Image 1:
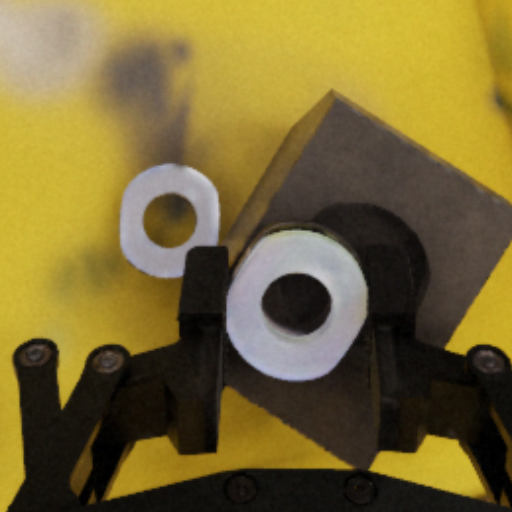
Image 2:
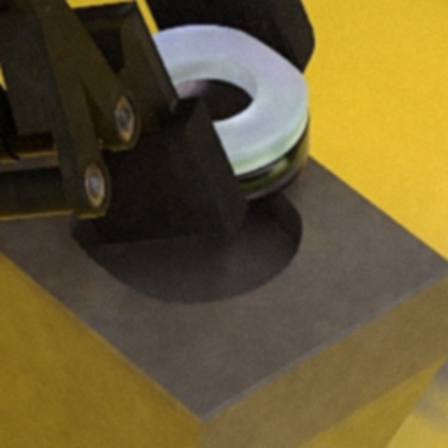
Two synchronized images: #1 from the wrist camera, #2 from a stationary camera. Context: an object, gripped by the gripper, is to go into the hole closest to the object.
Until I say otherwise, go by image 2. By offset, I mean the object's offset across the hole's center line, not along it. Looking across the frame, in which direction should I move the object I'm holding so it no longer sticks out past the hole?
To the left.

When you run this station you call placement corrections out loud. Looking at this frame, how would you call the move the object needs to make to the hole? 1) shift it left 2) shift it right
1

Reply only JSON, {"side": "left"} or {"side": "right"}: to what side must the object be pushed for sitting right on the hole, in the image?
{"side": "left"}

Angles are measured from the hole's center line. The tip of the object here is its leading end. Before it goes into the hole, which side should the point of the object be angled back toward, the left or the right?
It should be angled back toward the left.

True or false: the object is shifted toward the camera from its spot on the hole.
False

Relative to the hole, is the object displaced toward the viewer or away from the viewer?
Away from the viewer
